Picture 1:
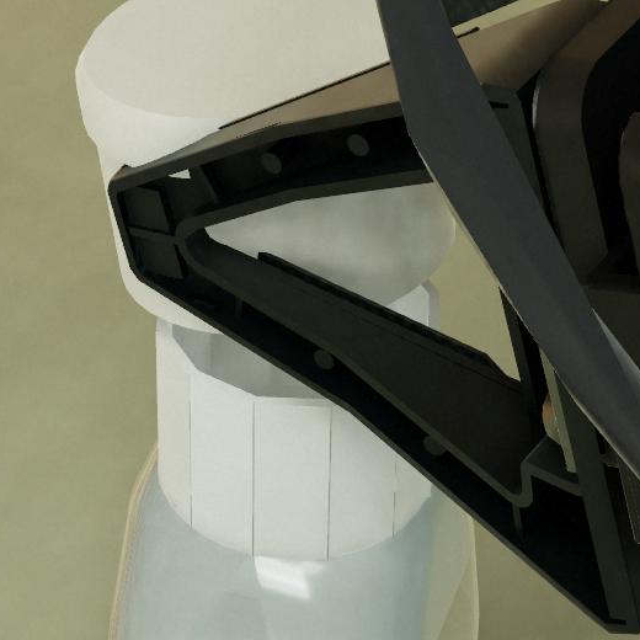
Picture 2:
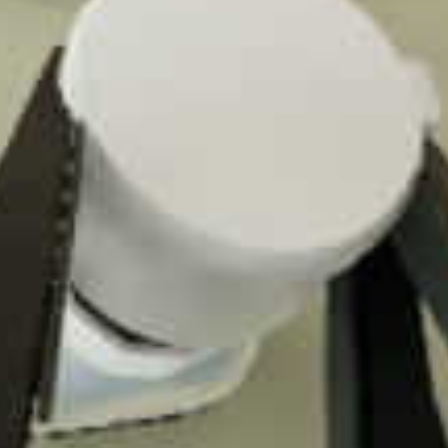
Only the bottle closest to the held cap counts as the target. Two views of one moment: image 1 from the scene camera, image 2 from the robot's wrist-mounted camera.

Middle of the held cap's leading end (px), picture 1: (288, 250)
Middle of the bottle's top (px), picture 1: (298, 311)
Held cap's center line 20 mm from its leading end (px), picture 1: (266, 112)
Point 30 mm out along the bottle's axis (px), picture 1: (300, 123)
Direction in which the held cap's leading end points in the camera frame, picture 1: [0.16, 0.85, 0.51]
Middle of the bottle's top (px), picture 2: (166, 232)
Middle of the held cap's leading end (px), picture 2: (186, 204)
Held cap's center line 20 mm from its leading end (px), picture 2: (227, 132)
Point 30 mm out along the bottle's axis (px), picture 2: (209, 172)
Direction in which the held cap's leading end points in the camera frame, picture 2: [-0.25, 0.56, 0.79]
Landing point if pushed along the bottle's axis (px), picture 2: (176, 218)
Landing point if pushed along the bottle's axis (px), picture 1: (287, 299)
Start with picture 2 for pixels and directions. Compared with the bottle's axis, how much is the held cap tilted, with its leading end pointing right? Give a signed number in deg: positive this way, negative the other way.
-4
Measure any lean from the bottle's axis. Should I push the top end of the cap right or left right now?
Left
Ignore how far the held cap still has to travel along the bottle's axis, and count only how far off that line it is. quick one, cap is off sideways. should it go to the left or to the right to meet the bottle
to the left
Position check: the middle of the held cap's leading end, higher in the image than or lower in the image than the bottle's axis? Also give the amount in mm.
2.3 mm higher
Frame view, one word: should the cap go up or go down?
down
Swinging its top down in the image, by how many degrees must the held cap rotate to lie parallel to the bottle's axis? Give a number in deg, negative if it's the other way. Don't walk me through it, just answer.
+11
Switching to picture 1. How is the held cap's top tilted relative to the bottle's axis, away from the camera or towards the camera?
Away
